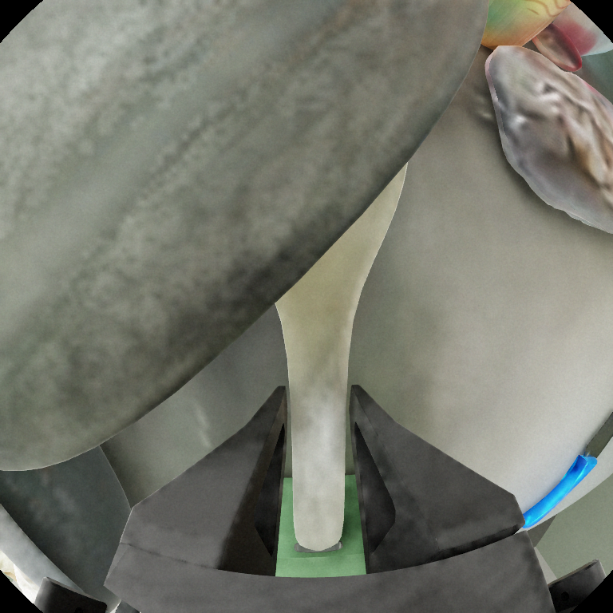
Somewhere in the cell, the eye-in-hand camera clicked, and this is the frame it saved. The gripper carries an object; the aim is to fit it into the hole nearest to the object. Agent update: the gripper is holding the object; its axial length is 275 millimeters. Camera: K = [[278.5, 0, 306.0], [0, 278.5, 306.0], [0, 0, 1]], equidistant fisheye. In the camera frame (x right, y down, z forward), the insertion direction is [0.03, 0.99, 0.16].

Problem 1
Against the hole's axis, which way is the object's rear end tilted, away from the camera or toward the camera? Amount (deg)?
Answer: Away, 1°
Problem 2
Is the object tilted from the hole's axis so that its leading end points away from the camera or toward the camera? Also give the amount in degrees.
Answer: Toward, 1°
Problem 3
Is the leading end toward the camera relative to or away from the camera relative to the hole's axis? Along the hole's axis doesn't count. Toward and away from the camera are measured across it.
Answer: Toward
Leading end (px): [318, 545]
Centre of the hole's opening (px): [318, 546]
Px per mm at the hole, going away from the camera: 1.3
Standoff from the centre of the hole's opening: 3.4 mm
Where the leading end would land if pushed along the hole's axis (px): [318, 548]
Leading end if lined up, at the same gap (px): [318, 543]
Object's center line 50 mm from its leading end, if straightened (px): [318, 494]
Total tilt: 1°
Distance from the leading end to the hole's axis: 1.5 mm
